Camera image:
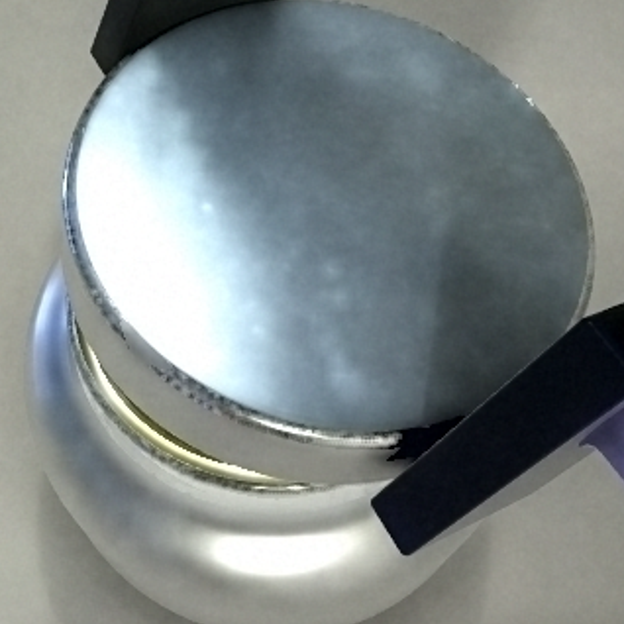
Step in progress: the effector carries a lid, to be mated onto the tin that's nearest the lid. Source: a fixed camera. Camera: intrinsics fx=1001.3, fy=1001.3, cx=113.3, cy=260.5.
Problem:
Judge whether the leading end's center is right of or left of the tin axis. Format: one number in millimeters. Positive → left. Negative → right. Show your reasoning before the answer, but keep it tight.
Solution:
Leading end at (306, 247), tin at (268, 286)
Gap along the axis ≈ 12.8 mm
Pushed straight on, it lands at (301, 289)
Its miss has a component of 33.1 px right
Scale that way ≈ 7.18 px/mm
Offset = 33.1 / 7.18 = 4.6 mm
Final answer: -4.6
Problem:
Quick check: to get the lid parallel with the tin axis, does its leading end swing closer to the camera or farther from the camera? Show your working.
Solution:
If it were straight, the lid would be seen about 28° from end-on
It's seen about 33° from end-on
Its top leans 33 - 28 = 5° farther from the camera, so its leading end points closer to the camera
Final answer: farther
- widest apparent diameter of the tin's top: 420 px
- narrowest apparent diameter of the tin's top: 371 px
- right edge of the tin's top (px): (487, 301)
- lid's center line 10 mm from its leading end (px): (323, 204)
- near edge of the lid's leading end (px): (296, 484)
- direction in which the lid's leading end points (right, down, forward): [-0.05, 0.50, 0.87]
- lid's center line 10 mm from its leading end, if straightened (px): (309, 208)
